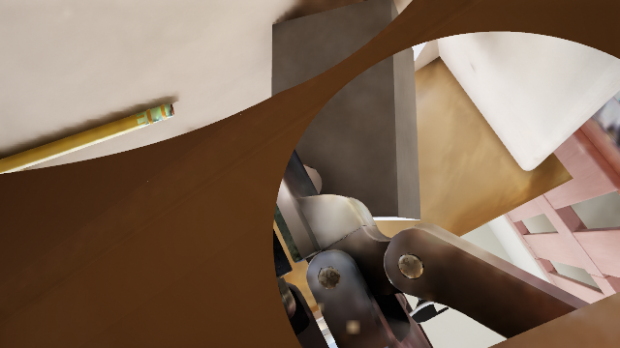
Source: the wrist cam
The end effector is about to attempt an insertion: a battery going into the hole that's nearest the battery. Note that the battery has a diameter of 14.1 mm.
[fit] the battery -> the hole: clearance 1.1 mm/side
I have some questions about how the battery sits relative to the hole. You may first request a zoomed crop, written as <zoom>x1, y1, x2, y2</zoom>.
<zoom>250, 120, 360, 230</zoom>
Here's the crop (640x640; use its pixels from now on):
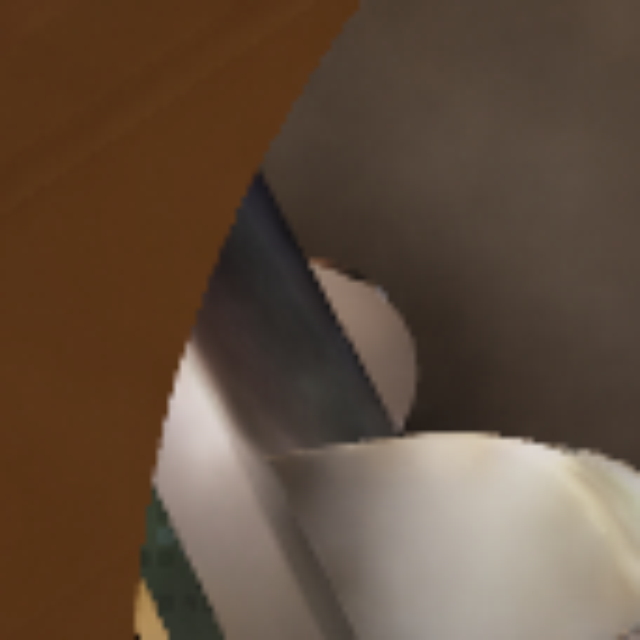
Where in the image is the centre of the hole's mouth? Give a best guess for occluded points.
(302, 373)
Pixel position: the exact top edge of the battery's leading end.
(356, 282)
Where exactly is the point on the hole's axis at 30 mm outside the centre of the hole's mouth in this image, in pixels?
(81, 321)
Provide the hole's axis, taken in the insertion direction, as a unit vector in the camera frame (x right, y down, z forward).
[0.41, 0.13, 0.90]
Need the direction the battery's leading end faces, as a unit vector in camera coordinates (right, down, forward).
[0.42, 0.14, 0.90]
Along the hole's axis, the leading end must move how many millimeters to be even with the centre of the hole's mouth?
2 mm
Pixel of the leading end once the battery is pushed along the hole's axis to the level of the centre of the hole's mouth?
(347, 383)
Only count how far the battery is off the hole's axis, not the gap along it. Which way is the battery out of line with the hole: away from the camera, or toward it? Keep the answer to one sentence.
It is out of line toward the camera.
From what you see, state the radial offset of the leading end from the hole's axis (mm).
4
